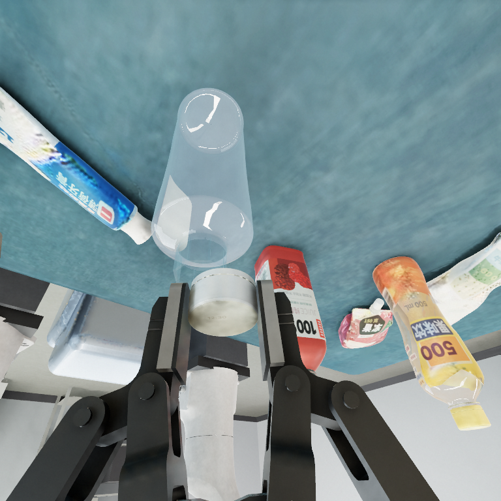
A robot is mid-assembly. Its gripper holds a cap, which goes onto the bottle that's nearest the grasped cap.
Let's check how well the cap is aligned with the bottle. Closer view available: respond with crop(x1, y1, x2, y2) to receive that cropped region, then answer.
crop(130, 190, 320, 380)
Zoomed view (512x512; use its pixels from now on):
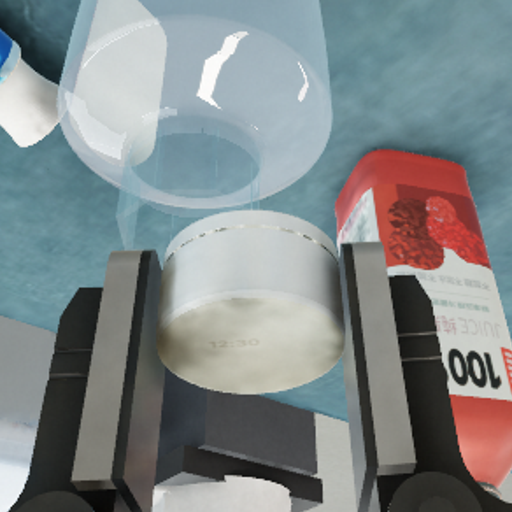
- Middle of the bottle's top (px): x=190, y=232
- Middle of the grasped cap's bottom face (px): x=252, y=265
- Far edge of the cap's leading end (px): x=248, y=312
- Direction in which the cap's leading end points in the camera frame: [-0.06, -0.72, 0.69]
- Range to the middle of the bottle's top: 13.4 cm
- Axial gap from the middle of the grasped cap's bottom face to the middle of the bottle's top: 4 mm
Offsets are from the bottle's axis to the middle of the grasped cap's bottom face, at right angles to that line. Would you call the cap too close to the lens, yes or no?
No
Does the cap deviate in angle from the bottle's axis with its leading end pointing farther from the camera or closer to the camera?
Farther
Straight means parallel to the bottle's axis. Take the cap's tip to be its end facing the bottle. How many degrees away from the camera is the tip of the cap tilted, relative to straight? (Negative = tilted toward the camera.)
3°
